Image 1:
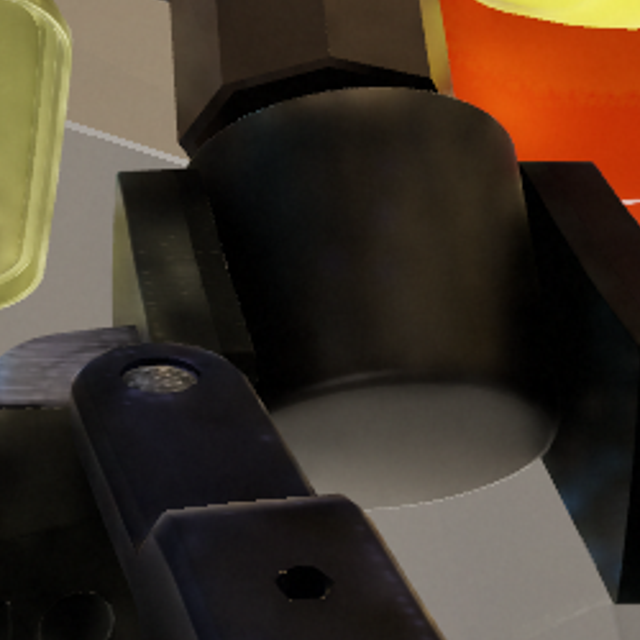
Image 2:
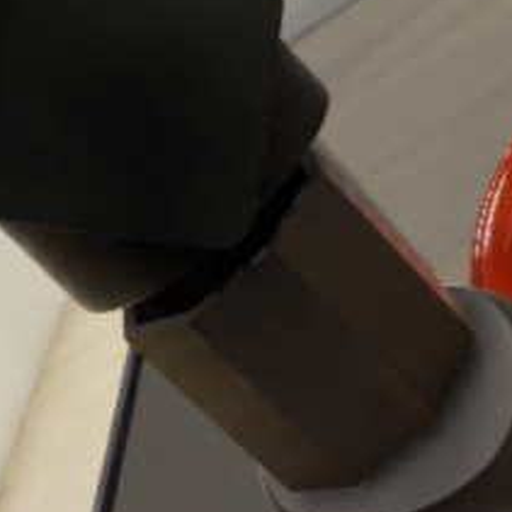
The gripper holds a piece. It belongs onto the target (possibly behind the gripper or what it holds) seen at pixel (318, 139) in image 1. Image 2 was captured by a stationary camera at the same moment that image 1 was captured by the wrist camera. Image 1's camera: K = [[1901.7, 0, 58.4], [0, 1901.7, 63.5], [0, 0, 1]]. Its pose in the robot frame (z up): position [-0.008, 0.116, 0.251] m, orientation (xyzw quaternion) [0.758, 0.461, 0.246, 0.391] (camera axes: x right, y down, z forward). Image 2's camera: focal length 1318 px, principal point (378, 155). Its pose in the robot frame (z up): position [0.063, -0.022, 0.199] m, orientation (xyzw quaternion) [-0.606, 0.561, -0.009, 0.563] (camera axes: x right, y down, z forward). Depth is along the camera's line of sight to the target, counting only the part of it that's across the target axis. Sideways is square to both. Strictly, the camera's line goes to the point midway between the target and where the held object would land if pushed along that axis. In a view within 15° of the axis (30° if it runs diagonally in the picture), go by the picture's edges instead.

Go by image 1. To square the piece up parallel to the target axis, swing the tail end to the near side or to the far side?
near side

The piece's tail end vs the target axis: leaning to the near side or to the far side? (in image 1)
far side

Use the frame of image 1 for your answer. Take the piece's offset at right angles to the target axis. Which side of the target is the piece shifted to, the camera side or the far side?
The far side, 2 mm.

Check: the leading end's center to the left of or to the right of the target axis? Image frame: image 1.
right
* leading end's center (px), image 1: (345, 175)
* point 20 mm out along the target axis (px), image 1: (340, 339)
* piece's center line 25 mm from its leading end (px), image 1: (379, 436)
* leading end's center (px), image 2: (205, 195)
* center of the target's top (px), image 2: (217, 233)
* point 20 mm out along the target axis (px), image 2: (64, 79)
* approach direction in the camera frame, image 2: [0.62, 0.69, 0.37]
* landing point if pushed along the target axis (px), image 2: (223, 214)
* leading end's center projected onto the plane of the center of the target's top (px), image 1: (342, 151)

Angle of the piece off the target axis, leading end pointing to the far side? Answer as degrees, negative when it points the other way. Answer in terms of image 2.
-1

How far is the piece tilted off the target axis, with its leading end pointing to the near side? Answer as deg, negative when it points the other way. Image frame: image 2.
1
